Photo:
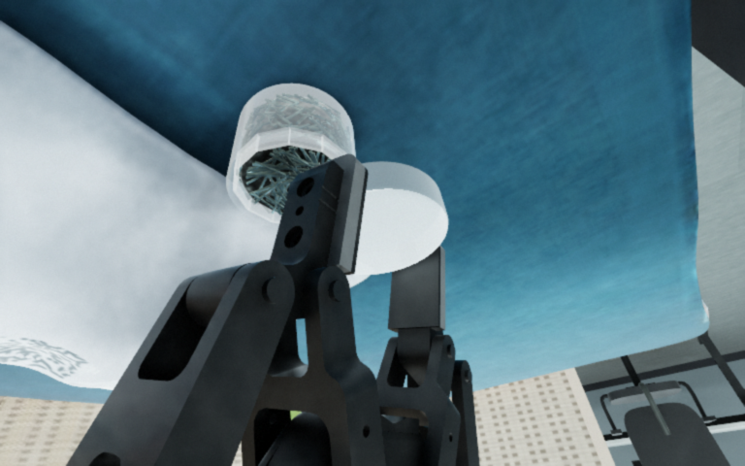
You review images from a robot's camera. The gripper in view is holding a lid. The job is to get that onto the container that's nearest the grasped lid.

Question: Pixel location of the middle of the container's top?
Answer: (294, 190)
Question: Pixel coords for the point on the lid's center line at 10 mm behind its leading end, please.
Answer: (376, 234)
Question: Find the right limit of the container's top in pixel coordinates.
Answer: (353, 188)
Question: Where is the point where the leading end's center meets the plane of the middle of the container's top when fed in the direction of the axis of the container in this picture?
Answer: (370, 190)
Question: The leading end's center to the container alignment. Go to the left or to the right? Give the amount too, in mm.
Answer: Left, 31 mm
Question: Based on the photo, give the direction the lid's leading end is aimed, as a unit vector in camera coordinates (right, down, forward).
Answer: [-0.12, -0.80, 0.59]
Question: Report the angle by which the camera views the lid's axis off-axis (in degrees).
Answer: 51°
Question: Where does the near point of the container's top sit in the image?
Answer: (287, 142)
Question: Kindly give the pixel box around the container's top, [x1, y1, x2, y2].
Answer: [232, 143, 353, 225]
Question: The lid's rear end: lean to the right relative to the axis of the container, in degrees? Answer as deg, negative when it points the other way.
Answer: 1
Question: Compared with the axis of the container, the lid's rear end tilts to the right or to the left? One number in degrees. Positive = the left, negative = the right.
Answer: -1
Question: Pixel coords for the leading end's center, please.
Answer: (373, 213)
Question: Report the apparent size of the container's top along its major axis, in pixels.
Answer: 121 px
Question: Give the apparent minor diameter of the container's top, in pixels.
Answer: 82 px
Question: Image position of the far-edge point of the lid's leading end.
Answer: (369, 252)
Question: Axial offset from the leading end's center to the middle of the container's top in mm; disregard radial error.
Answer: 13 mm
